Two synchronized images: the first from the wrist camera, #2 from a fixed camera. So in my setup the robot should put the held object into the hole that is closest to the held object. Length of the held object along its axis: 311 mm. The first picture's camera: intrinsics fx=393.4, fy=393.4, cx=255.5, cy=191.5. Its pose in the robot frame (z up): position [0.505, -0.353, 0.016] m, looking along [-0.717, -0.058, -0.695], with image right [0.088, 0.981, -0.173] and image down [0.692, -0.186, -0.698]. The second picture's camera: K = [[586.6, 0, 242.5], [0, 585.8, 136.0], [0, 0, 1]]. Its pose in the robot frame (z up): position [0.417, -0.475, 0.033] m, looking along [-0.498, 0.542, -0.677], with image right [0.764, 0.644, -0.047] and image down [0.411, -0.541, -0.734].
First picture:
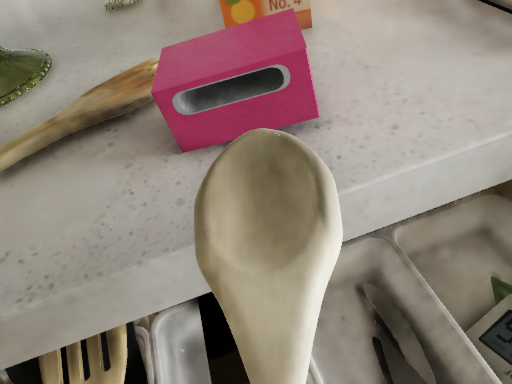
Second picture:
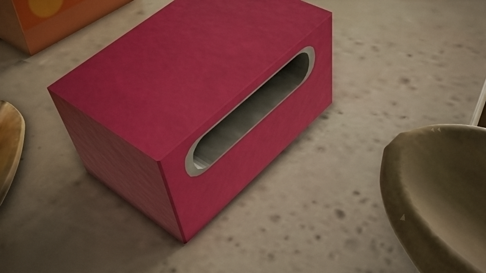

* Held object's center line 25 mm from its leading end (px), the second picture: (466, 196)
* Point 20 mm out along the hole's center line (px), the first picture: (231, 112)
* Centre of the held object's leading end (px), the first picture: (256, 132)
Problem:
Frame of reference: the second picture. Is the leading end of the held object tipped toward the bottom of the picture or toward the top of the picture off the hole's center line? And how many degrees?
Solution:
Up, 8.7°
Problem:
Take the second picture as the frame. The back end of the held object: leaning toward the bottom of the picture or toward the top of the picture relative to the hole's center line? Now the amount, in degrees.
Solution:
Down, 8.7°
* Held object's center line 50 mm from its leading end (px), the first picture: (266, 235)
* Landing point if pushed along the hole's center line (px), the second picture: (277, 87)
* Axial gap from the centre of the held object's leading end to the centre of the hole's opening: 41.2 mm
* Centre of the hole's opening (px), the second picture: (255, 108)
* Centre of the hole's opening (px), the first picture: (230, 90)
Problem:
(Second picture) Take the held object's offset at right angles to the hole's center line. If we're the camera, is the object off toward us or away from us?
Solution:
away from us
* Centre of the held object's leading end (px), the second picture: (390, 142)
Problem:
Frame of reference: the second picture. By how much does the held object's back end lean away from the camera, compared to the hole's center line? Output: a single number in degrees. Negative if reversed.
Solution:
7.5
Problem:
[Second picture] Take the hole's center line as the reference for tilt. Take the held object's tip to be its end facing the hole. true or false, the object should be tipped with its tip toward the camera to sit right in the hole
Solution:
false
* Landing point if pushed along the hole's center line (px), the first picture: (251, 84)
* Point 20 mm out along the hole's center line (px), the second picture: (306, 135)
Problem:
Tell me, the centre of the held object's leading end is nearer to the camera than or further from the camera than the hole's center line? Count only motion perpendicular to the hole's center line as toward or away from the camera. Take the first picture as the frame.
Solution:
Nearer
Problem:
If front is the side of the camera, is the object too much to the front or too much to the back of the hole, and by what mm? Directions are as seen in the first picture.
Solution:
Too much to the front, 3.1 mm.
